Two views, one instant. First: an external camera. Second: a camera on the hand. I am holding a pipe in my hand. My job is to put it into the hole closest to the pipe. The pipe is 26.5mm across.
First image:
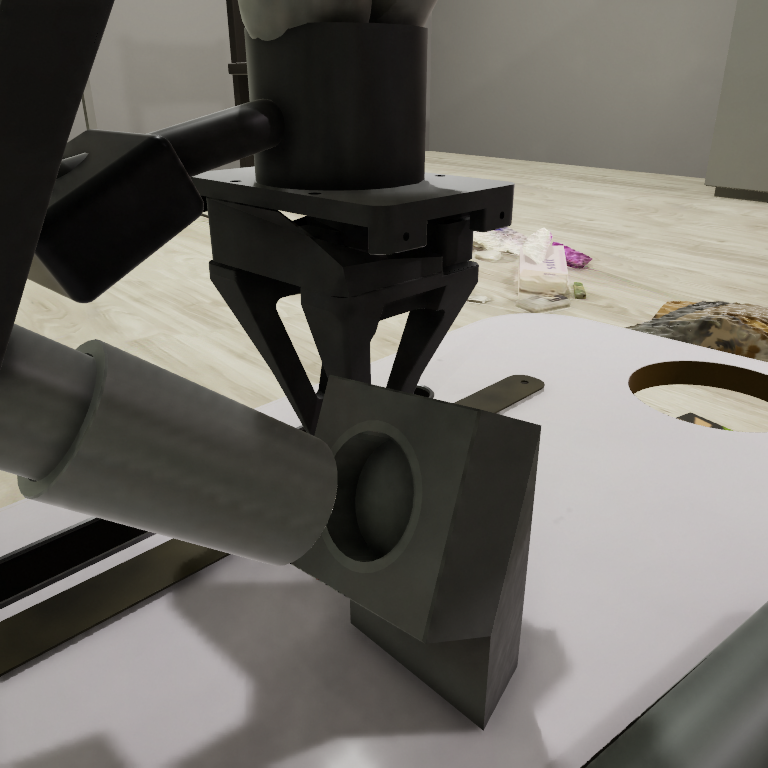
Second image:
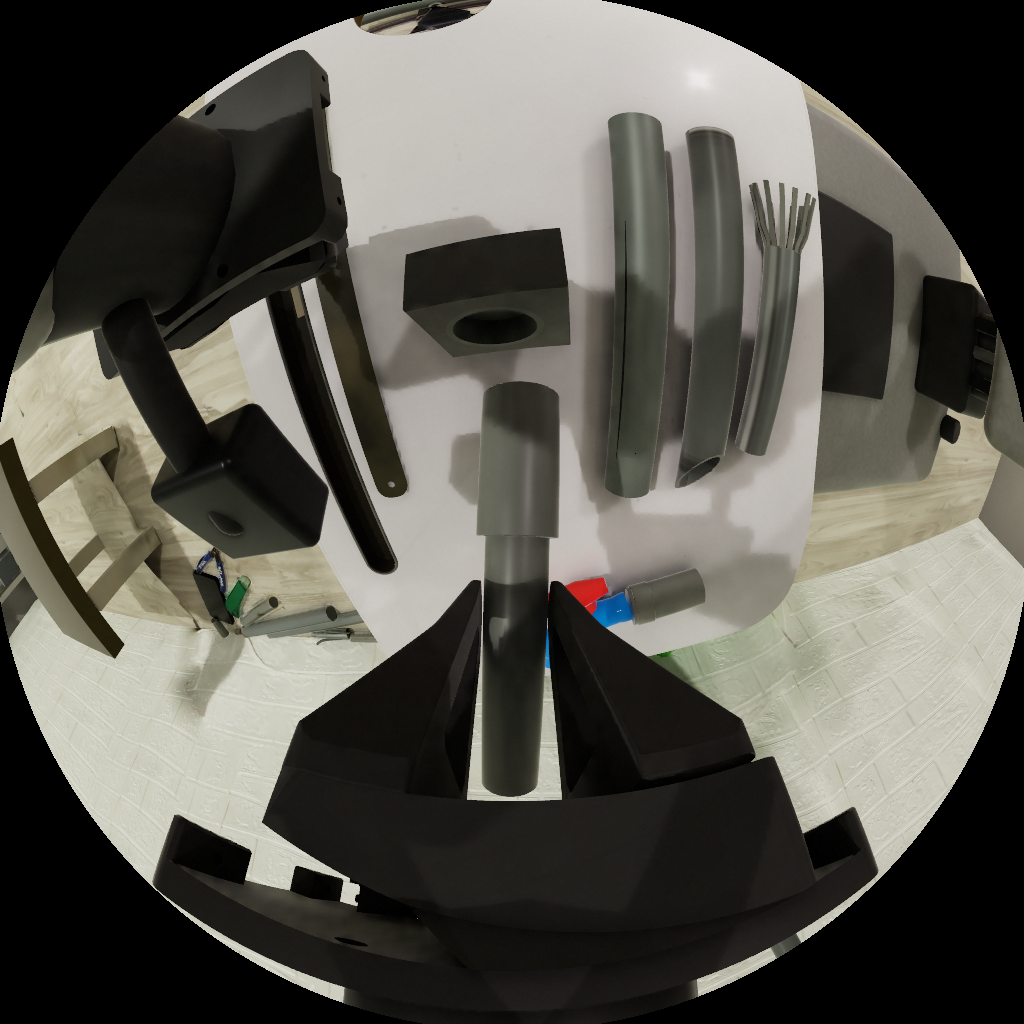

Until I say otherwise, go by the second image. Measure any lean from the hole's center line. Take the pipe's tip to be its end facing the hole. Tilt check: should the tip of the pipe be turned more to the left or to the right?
left

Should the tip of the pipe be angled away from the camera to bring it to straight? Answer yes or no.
no

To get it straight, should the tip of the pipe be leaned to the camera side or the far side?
Lean it 11° to the camera side.

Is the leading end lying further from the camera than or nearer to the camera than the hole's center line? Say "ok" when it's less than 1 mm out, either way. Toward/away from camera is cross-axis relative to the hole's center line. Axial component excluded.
ok
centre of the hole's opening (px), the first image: (365,494)
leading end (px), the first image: (292,499)
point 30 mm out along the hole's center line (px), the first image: (261,484)
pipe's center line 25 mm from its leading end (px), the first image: (185,460)
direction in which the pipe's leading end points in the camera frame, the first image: [0.67, 0.38, 0.64]
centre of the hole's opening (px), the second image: (495,328)
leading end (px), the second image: (521,397)
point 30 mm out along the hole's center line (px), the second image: (499,406)
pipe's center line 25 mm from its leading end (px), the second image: (519,467)
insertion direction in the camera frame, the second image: [-0.06, -0.99, -0.08]
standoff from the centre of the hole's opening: 27 mm
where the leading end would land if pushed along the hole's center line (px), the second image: (516,327)
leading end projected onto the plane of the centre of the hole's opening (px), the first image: (387,507)
